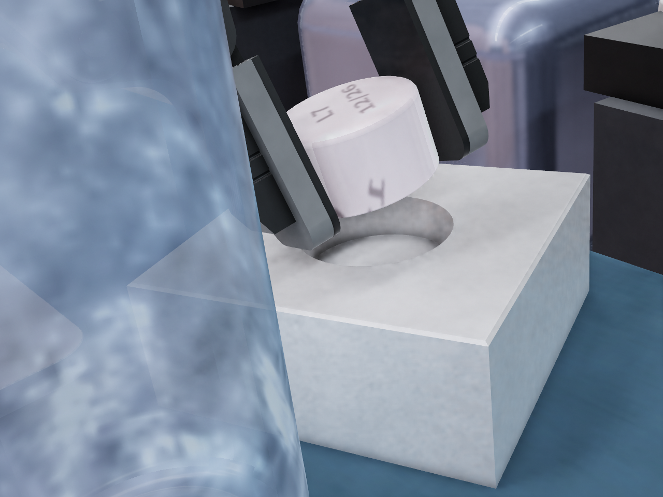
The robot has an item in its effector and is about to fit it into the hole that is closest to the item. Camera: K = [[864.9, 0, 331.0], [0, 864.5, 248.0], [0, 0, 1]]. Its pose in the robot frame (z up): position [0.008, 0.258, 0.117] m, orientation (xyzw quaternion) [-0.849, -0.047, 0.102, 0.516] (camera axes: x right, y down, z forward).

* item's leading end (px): (366, 180)
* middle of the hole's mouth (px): (374, 228)
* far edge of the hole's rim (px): (371, 197)
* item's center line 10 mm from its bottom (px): (351, 138)
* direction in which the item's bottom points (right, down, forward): [0.32, 0.83, 0.45]
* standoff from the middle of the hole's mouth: 14 mm
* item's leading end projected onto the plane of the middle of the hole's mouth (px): (372, 236)

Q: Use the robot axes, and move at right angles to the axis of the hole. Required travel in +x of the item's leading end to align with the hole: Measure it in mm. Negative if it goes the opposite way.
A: 0

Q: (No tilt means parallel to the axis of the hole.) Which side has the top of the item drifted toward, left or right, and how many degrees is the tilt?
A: Left, 11°

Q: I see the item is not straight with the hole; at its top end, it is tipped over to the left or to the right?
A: It is tipped to the left.

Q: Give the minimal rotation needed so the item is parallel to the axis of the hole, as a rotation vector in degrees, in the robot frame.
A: [-4, 11, 0]

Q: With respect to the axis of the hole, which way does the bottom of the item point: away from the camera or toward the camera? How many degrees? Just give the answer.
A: 1° away

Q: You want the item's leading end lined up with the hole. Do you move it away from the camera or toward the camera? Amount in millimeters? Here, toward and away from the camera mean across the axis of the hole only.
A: 4 mm away

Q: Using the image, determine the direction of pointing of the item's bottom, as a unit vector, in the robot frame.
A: [0.19, 0.06, -0.98]
